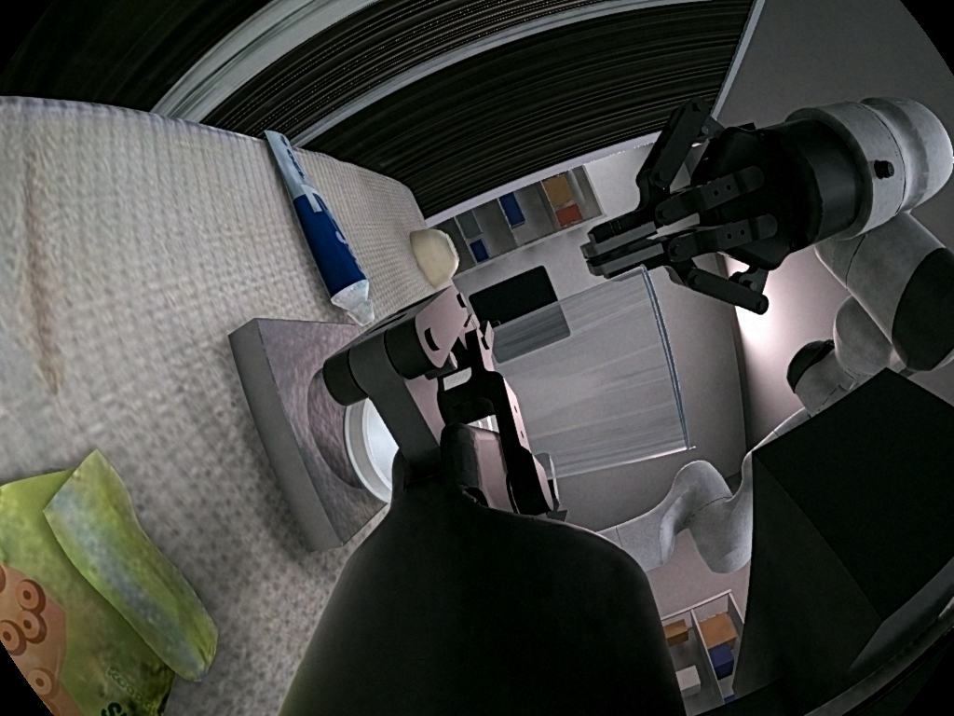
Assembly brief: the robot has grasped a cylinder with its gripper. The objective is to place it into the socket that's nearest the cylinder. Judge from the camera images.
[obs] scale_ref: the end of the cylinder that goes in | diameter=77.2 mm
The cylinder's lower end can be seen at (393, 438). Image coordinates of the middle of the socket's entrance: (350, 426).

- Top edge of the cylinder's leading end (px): (374, 373)
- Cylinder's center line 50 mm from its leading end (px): (466, 421)
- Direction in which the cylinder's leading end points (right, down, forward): [-0.85, 0.28, 0.45]
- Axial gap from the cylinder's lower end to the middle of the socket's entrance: 29.8 mm
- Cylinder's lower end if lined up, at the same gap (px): (390, 411)
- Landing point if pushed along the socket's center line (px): (353, 451)
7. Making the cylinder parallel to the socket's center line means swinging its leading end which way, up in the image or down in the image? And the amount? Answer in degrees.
Down, 4°
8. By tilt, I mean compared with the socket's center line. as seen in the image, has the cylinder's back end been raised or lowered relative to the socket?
it's been lowered.
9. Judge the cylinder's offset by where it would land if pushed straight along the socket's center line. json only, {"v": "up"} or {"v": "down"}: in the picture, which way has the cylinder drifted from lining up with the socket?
{"v": "down"}
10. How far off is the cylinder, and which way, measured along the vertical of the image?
15.5 mm toward the bottom
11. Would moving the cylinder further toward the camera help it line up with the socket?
No
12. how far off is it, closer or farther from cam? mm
closer, 7.6 mm
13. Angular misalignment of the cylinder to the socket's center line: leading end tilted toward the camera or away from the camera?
Away
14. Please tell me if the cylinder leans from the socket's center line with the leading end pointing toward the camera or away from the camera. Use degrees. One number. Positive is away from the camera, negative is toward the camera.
15
